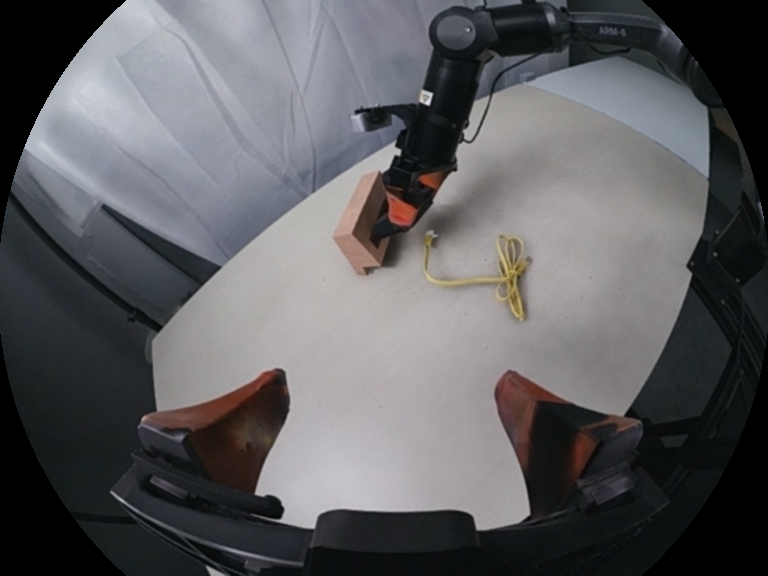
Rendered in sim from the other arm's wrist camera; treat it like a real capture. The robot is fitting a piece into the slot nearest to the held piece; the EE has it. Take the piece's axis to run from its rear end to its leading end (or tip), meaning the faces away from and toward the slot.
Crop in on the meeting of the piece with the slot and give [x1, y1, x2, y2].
[320, 160, 430, 270]
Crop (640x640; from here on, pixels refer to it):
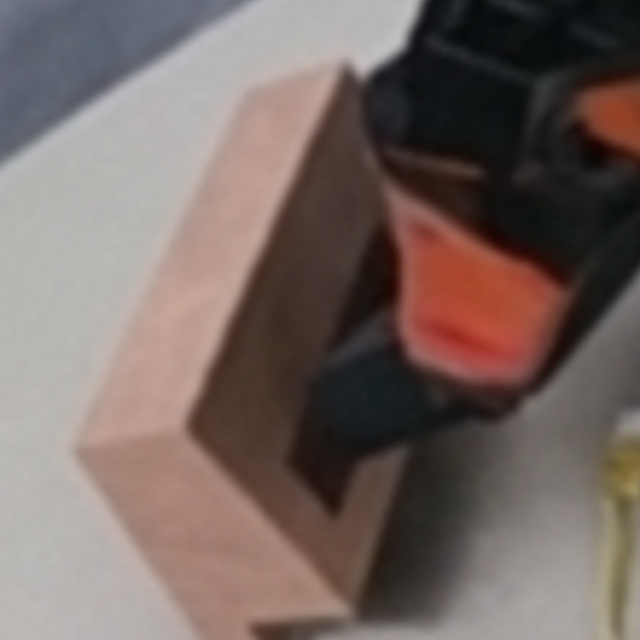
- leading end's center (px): (409, 343)
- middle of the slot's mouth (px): (358, 362)
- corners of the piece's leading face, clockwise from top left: (303, 379), (455, 241), (498, 314), (356, 463)
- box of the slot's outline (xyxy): [284, 217, 422, 521]
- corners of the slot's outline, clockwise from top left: (378, 217), (422, 278), (337, 521), (284, 461)
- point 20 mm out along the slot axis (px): (426, 349)
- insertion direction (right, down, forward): [-0.83, 0.02, 0.56]
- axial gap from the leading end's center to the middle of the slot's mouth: 15.9 mm
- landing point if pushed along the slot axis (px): (356, 353)
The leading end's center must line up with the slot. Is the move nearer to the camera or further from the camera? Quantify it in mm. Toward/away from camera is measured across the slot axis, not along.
Hard to tell from this view: probably between 7.0 mm nearer and 4.0 mm further. I'd look again from closer, or from another side.
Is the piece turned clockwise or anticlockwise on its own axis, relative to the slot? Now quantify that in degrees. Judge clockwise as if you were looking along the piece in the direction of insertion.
clockwise, 22 degrees
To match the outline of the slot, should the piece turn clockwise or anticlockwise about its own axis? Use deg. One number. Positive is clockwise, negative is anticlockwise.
-22
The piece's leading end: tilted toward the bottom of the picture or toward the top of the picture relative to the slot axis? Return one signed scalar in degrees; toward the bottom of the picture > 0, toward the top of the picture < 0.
+10
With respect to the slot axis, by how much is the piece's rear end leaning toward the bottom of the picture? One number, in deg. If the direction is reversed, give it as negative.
-10
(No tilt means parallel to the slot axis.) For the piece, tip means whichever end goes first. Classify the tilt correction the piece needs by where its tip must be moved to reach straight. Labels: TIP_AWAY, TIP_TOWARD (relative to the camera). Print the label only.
TIP_TOWARD
